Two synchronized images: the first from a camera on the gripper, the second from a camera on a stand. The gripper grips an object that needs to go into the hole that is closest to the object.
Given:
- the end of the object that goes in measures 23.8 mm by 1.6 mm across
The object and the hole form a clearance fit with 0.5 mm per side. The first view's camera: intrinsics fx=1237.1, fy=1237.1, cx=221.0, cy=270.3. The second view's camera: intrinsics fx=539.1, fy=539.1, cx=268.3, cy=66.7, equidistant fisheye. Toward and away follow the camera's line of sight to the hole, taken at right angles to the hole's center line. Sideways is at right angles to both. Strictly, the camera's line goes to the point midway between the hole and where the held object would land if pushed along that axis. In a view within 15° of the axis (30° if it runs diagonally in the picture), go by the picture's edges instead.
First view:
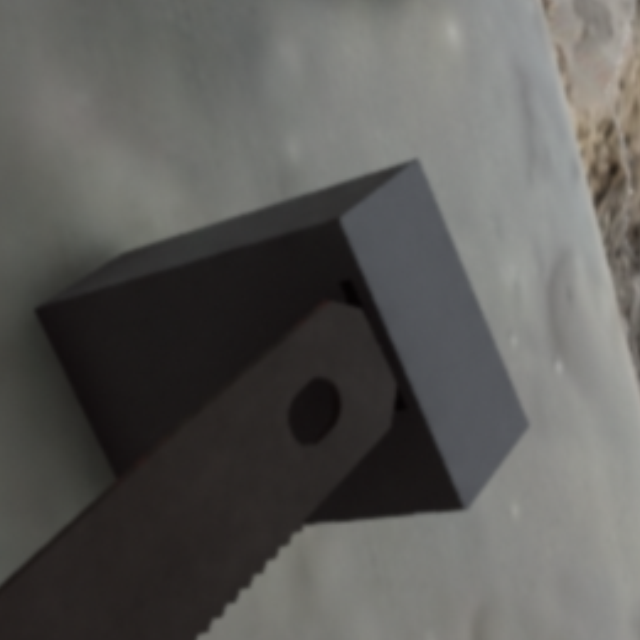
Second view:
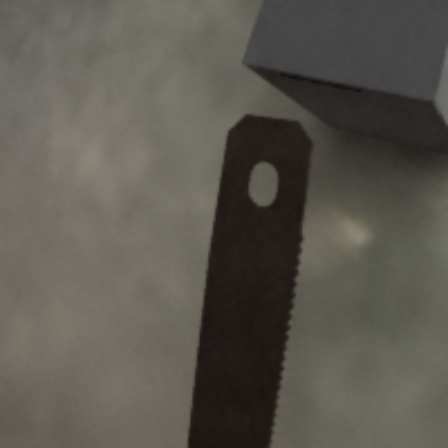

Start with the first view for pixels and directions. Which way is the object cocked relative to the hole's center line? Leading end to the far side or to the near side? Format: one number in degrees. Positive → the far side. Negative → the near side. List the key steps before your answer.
Leading end at (375, 347)
50 mm back along its center line: (163, 557)
If it were straight, that would be at (194, 522)
The difference has a component of 53.8 px to the far side
At about 4.97 px/mm, that's 53.8 / 4.97 = 10.8 mm
Its back end leans asin(10.8 / 50) = 12° that way, so its leading end points to the near side
So: -12

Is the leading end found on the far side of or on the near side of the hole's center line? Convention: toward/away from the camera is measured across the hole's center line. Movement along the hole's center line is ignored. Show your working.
The first view: leading end at (375, 347), hole at (373, 346)
The second view: leading end at (272, 117), hole at (318, 82)
Let g be the gap along the axis, d the offset away from the first view's camera, and s the offset downward in the first view
s ≈ 0.4 mm
In the first view it looks -0.1 mm out along the axis: 0.63 g + 0.78 d = -0.1
In the second view it looks 11.9 mm out along the axis: 0.98 g + 0.13 d - 0.16 s = 11.9
Solving: g = 13.7 mm, d = -11.2 mm
So: near side

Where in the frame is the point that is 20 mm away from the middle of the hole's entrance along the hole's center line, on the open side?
(315, 401)

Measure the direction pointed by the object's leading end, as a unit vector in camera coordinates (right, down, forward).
[0.63, -0.51, 0.58]

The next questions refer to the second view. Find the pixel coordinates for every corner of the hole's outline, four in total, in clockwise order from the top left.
(276, 72), (359, 89), (362, 92), (280, 75)

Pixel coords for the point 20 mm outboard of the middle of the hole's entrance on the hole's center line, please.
(296, 153)

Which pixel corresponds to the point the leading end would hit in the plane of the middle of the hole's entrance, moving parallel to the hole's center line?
(288, 66)

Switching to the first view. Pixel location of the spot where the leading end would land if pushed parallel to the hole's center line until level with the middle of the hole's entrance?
(414, 310)
